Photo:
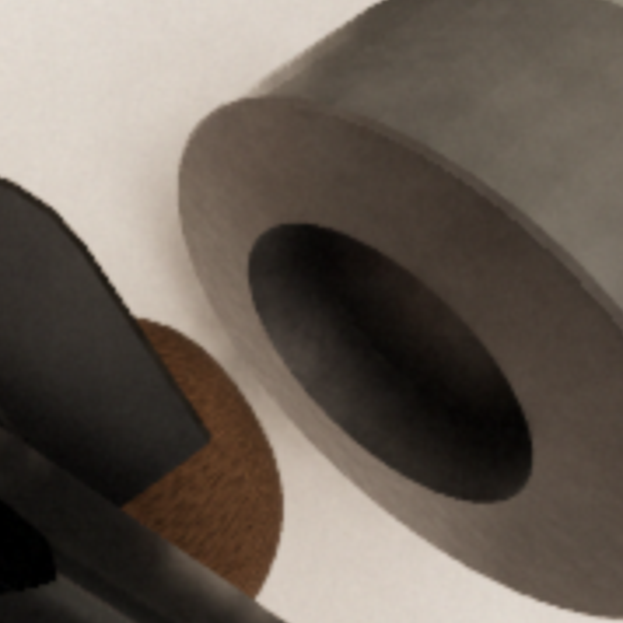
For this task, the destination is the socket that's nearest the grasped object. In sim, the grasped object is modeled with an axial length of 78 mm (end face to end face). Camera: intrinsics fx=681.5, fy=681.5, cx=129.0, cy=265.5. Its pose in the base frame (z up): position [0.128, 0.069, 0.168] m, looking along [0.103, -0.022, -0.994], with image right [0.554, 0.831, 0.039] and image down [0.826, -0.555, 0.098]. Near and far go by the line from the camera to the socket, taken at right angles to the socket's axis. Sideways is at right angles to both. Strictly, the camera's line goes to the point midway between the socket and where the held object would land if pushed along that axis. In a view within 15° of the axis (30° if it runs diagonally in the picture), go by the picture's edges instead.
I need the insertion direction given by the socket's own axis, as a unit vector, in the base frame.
[0.00, 0.95, -0.30]
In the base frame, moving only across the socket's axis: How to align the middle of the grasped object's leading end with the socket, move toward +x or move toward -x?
+x
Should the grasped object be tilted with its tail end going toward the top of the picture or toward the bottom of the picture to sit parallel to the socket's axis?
Down
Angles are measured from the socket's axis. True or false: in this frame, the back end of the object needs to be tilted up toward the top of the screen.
False
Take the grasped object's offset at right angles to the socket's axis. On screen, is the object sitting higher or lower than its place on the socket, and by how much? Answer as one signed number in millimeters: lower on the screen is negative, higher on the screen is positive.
+8.2 mm
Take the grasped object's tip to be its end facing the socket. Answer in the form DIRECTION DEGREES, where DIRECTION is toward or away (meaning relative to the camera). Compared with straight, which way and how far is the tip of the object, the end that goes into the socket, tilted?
toward 6
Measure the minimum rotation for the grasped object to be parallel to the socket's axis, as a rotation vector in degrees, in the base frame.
[-8, 1, 4]
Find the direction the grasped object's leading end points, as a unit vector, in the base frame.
[0.07, 0.98, -0.17]
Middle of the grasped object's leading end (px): [239, 401]
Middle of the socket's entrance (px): [365, 364]
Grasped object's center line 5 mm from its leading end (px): [213, 418]
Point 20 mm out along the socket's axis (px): [274, 444]
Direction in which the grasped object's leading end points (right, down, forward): [0.85, -0.51, 0.15]
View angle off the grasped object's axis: 79 degrees
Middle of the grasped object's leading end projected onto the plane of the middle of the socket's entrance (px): [324, 330]
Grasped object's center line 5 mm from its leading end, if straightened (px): [216, 421]
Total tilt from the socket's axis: 9 degrees
